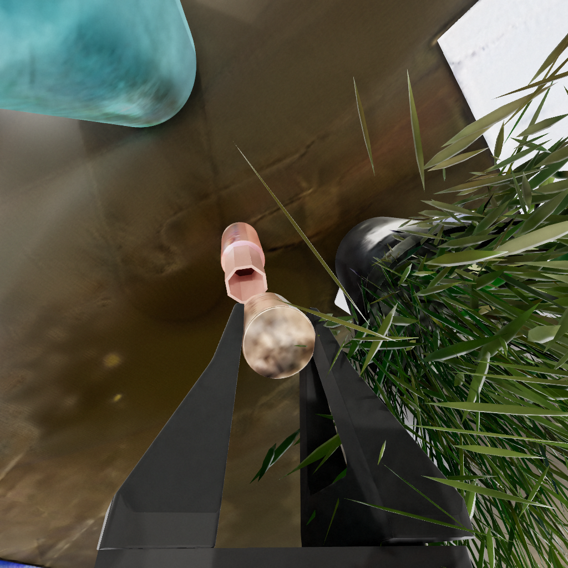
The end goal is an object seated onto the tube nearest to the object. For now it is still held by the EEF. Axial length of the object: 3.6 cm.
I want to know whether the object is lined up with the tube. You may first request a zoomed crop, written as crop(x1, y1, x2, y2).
crop(120, 170, 350, 400)
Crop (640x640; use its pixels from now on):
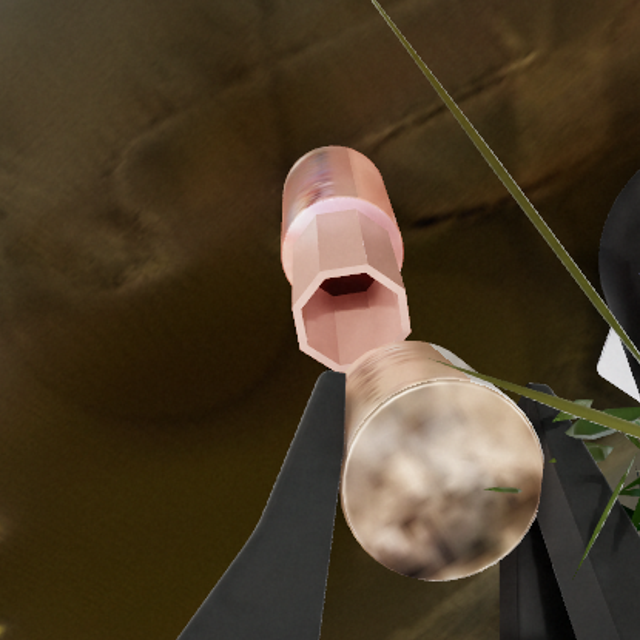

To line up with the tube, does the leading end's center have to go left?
Yes

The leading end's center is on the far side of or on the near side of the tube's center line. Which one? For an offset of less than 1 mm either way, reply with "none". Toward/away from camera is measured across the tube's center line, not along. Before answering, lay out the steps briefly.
Leading end at [407, 419], tube at [352, 319]
Gap along the axis ≈ 16.3 mm
Pushed straight on, it lands at [396, 373]
Its miss has a component of 60.9 px to the far side
Scale that way ≈ 5.13 px/mm
Offset = 60.9 / 5.13 = 11.9 mm
=> Far side

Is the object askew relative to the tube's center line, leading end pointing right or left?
Left

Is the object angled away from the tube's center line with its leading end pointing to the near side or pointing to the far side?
Far side
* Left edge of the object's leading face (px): [327, 436]
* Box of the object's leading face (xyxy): [326, 339, 485, 497]
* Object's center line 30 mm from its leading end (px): [437, 469]
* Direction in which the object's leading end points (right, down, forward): [-0.19, -0.11, 0.98]
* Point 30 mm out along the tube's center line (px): [364, 404]
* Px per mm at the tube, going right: 5.8
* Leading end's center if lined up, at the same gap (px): [358, 361]
